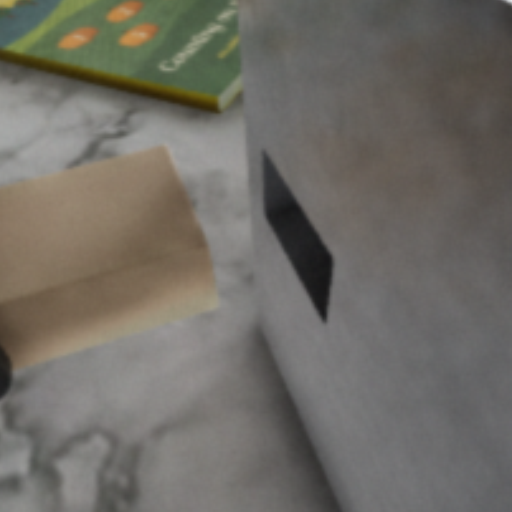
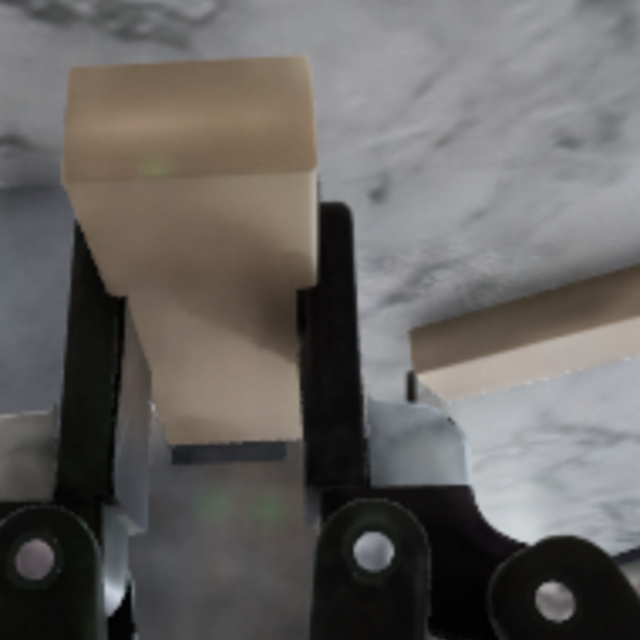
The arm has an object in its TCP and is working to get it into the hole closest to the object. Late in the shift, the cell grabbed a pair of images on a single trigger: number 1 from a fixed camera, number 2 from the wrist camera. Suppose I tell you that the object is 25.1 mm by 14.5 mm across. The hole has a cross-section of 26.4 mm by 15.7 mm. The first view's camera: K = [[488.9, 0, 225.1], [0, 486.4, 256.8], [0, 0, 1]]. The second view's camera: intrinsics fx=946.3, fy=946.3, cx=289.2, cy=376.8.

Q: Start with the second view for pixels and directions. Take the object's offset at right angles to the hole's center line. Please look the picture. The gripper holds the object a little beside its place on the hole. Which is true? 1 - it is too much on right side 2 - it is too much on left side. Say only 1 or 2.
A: 1

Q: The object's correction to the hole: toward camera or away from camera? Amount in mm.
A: Away from camera, 3.4 mm.
